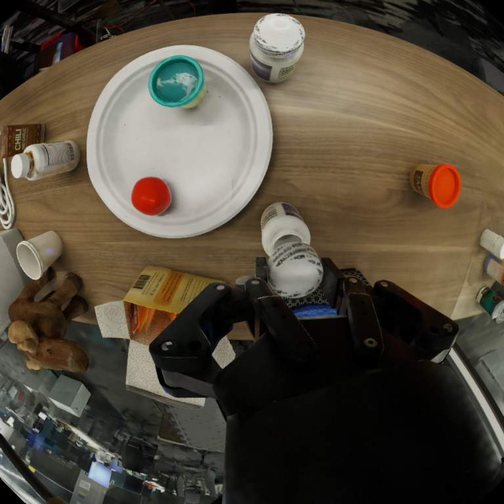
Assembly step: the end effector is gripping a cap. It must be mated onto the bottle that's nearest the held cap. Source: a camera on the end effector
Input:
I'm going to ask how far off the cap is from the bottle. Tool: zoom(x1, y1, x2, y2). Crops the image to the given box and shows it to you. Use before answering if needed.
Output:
zoom(240, 210, 340, 310)
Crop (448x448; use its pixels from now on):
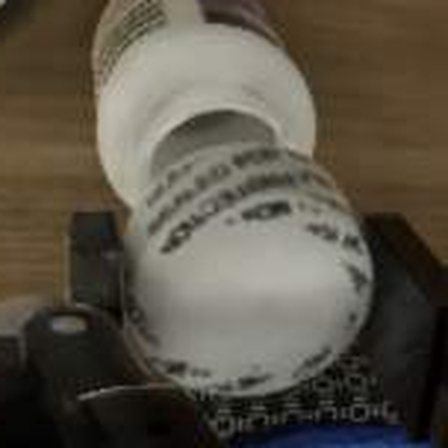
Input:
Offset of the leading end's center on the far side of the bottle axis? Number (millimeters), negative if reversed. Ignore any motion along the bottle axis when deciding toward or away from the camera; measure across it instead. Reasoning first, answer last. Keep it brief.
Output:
Leading end at (238, 239), bottle at (220, 178)
Gap along the axis ≈ 29.9 mm
Pushed straight on, it lands at (216, 164)
Its miss has a component of 15.3 px toward the camera
Scale that way ≈ 4.78 px/mm
Offset = 15.3 / 4.78 = 3.2 mm
So: -3.2
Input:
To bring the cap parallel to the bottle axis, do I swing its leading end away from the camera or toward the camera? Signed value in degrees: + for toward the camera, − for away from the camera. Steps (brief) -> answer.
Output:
If it were straight, the cap would be seen about 29° from end-on
It's seen about 37° from end-on
Its tail end leans 37 - 29 = 8° away from the camera, so its leading end points toward the camera
So: -8
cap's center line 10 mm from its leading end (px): (248, 276)
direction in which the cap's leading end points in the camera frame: [-0.01, -0.54, 0.84]
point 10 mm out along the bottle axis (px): (227, 202)
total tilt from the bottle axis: 7°
